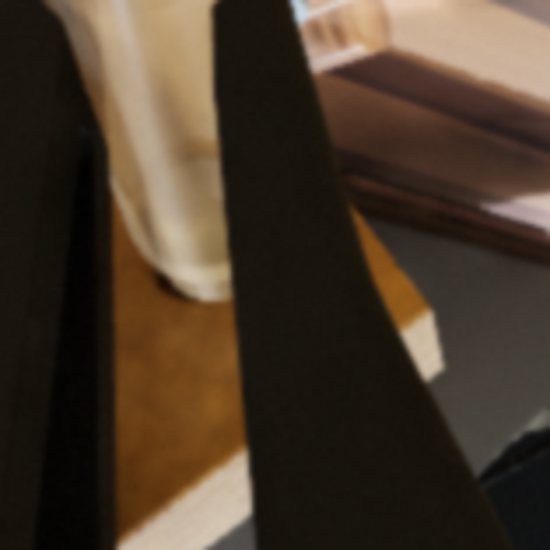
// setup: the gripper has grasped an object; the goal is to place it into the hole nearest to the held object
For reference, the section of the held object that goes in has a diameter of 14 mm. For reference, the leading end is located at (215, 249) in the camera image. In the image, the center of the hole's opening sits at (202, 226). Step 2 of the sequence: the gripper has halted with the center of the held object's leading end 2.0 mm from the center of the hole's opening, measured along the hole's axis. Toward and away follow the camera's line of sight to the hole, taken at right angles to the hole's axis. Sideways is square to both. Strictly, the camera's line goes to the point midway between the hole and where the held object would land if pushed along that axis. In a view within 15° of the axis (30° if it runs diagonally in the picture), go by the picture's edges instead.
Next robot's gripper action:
Swing the object's back end 6° left, pivoting on its leading end. Move the object 3.3 mm away from the camera. Then slide it straight in.

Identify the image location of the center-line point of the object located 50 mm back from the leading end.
(158, 15)

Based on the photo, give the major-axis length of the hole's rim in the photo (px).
153 px

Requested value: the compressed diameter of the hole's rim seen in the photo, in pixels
143 px

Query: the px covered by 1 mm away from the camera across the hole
9.8

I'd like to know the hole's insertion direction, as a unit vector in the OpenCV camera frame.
[0.12, 0.39, 0.91]

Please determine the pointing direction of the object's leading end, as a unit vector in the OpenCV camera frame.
[0.05, 0.47, 0.88]

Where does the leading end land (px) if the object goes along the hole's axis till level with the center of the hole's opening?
(218, 254)
